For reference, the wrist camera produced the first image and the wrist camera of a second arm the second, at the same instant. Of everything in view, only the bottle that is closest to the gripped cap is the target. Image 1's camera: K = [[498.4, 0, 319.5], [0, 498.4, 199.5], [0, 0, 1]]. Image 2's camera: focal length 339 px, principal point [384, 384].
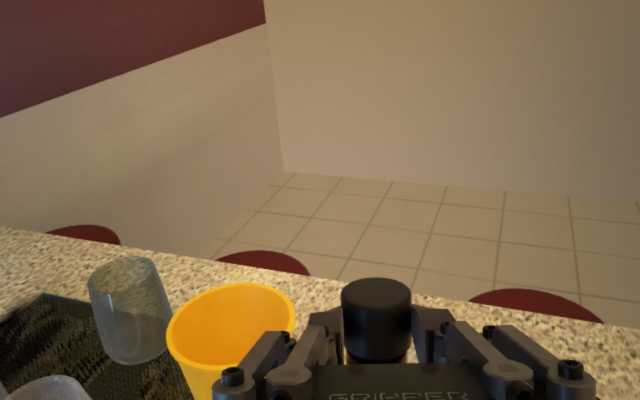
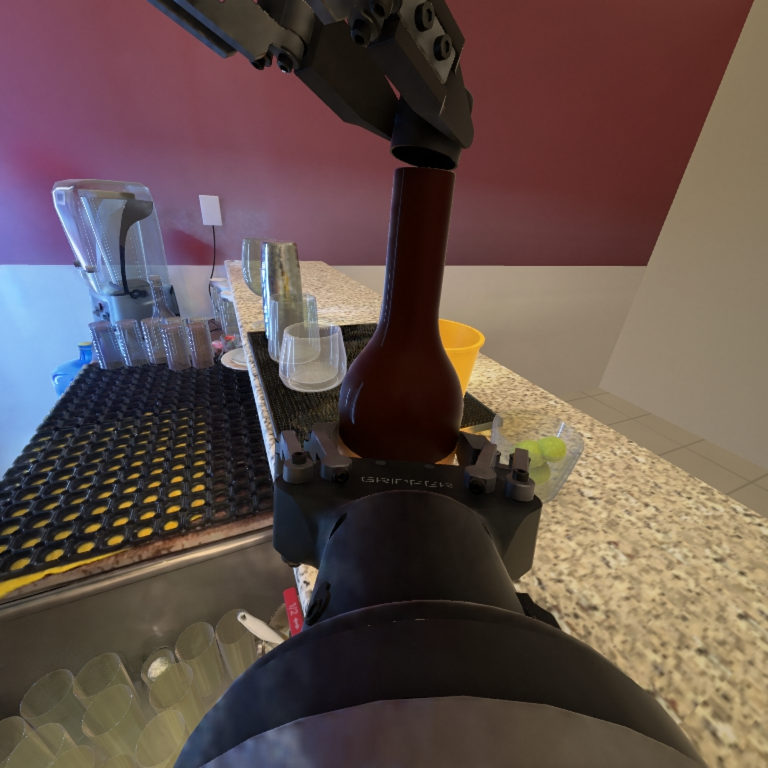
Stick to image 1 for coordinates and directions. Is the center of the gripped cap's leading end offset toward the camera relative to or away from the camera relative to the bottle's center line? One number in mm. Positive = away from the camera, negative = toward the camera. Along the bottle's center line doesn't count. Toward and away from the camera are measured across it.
-2.0

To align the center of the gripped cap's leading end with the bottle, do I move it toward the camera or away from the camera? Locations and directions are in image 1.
away

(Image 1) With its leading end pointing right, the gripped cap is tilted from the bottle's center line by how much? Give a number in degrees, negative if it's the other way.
0

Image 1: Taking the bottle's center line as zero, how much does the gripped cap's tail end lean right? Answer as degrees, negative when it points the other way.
0

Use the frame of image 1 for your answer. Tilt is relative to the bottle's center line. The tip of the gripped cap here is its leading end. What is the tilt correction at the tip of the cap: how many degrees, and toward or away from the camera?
11° away from the camera

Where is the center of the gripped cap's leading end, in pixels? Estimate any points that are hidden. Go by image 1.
[376, 339]

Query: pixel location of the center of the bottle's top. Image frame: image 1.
[376, 343]

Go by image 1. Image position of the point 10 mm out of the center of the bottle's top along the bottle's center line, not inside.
[375, 326]

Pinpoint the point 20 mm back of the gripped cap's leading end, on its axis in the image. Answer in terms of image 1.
[375, 299]

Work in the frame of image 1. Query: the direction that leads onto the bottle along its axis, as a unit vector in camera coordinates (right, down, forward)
[0.07, 0.89, 0.45]

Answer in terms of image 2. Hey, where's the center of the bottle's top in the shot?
[425, 170]

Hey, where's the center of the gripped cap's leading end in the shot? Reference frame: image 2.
[423, 159]

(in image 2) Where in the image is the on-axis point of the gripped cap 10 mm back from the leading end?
[429, 132]

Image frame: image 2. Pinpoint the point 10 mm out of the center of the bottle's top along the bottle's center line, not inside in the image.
[427, 144]

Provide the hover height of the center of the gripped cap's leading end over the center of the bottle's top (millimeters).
4.2 mm

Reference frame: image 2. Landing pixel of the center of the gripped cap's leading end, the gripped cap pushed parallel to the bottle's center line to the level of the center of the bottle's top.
[422, 170]

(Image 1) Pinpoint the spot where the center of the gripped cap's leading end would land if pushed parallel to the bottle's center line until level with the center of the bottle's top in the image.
[377, 346]

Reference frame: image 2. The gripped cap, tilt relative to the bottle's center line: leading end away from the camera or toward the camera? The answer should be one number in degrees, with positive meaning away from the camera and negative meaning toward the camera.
-8

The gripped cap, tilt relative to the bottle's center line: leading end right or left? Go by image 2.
left

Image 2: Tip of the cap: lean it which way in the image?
Right
